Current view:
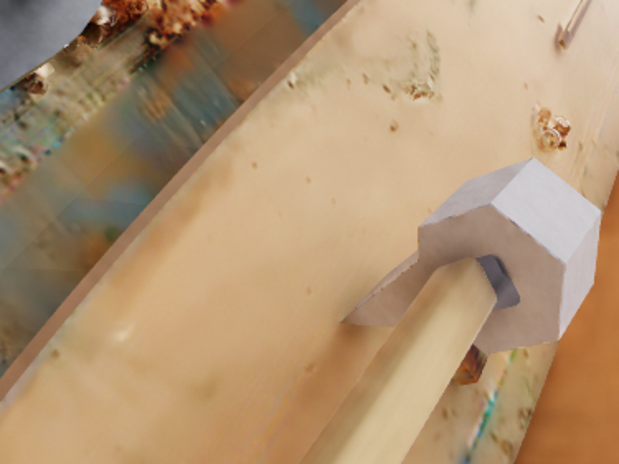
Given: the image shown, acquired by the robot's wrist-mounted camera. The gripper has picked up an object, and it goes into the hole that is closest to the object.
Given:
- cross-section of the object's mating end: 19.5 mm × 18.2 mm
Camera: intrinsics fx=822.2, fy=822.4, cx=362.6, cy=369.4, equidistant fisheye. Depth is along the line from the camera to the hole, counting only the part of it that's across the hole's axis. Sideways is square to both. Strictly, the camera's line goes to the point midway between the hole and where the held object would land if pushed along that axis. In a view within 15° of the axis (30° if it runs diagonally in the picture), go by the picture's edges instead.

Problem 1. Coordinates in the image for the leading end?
(468, 282)

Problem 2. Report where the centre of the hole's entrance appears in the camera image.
(487, 284)

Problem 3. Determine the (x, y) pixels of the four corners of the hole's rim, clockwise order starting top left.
(452, 265), (497, 252), (523, 304), (478, 314)

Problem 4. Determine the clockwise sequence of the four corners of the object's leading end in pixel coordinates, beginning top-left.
(436, 267), (476, 253), (500, 297), (460, 309)

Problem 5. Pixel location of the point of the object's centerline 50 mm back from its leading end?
(416, 363)

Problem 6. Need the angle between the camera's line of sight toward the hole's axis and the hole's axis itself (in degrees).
40°

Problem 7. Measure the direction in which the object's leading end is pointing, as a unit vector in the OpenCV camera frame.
[0.41, -0.57, 0.71]

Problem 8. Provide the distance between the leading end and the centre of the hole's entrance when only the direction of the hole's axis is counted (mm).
1.8 mm

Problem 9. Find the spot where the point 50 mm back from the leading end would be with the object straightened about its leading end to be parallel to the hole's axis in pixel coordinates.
(399, 363)

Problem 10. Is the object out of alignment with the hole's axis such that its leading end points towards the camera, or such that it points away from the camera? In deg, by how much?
away, 5°

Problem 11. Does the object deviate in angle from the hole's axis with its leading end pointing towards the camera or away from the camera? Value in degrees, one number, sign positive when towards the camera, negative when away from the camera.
-5

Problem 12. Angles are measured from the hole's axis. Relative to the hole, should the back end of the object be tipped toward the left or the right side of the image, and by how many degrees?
Toward the left side, 4 degrees

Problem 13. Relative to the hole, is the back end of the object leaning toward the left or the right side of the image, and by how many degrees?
Toward the right side, 4 degrees

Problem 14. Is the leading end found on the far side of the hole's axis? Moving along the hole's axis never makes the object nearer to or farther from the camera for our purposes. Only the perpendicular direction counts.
yes
